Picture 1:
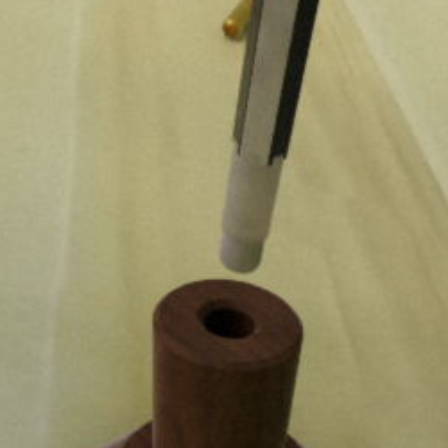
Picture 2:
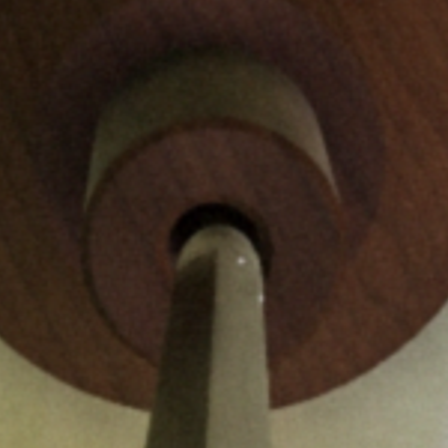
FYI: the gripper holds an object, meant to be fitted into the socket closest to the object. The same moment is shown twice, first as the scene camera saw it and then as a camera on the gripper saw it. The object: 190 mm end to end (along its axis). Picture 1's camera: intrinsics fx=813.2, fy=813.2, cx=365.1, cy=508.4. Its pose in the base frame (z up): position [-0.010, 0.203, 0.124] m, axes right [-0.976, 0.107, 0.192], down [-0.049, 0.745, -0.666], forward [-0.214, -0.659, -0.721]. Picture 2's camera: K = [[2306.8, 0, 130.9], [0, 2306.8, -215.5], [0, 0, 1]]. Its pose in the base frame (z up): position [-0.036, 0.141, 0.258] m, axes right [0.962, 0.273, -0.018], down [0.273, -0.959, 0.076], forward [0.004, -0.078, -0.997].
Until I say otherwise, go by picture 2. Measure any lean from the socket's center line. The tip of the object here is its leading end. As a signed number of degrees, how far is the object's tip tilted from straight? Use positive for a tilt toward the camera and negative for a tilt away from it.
-8°
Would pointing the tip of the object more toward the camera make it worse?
No
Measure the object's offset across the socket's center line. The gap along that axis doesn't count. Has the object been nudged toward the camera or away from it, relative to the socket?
Toward it
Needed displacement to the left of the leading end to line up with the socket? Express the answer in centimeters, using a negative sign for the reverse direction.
0.0
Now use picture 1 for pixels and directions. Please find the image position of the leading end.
[239, 262]
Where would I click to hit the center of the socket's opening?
[229, 318]
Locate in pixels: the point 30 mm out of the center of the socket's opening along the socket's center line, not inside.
[244, 147]
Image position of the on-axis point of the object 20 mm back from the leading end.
[259, 148]
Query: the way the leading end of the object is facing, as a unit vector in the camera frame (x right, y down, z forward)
[-0.26, 0.57, 0.78]
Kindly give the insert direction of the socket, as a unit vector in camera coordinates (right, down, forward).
[-0.19, 0.67, 0.72]
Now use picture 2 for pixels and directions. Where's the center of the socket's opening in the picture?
[214, 251]
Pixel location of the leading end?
[219, 260]
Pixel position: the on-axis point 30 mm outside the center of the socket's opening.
[220, 351]
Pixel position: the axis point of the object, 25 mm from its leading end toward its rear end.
[216, 306]
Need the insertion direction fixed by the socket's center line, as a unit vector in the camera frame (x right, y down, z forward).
[0.02, -0.08, 1.00]
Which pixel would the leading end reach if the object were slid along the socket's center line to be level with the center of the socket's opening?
[216, 223]
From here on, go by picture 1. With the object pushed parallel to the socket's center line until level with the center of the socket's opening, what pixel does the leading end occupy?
[233, 328]
